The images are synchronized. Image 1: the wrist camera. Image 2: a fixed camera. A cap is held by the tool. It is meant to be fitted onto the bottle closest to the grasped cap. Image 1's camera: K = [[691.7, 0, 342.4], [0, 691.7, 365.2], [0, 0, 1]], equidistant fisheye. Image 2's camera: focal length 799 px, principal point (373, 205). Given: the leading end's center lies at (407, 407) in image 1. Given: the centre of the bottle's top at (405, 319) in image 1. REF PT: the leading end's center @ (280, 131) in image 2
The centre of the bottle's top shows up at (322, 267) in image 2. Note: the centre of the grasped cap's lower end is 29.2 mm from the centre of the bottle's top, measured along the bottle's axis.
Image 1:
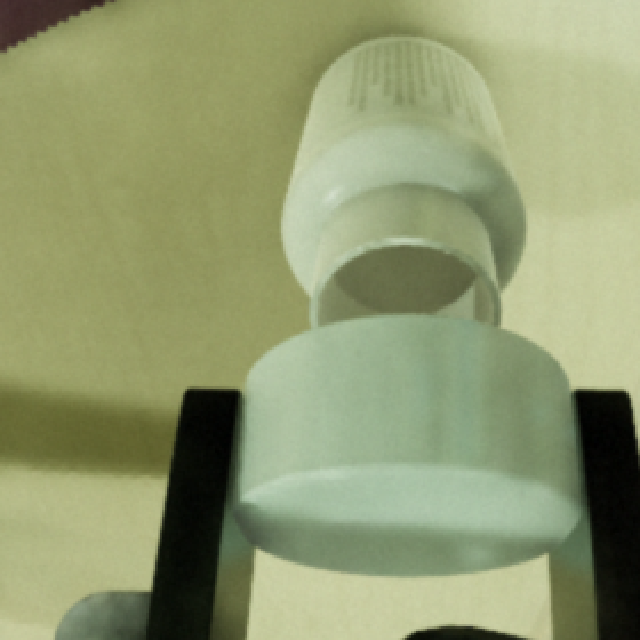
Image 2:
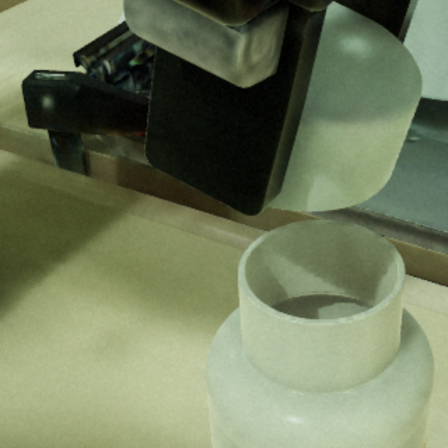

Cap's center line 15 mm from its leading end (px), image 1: (406, 512)
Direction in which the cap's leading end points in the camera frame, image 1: [0.05, -0.86, 0.52]
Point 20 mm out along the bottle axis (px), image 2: (322, 184)
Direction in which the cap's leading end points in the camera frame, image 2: [-0.29, 0.74, 0.61]
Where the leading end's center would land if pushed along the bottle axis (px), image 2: (283, 255)
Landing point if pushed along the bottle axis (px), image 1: (406, 278)

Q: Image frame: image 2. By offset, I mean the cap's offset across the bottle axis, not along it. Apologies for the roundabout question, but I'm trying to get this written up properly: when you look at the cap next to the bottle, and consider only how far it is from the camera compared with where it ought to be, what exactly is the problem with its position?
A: It's too far from the camera

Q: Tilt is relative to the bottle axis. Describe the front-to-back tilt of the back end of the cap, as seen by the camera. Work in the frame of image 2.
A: Leaning toward the camera

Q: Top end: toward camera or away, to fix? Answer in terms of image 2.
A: away

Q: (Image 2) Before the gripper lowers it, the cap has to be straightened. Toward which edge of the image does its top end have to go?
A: Left

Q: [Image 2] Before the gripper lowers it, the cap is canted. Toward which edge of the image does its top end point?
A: Right

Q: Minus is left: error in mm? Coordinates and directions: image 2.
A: -8 mm

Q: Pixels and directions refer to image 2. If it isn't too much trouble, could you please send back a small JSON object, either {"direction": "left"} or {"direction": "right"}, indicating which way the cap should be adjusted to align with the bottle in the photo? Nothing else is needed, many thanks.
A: {"direction": "right"}
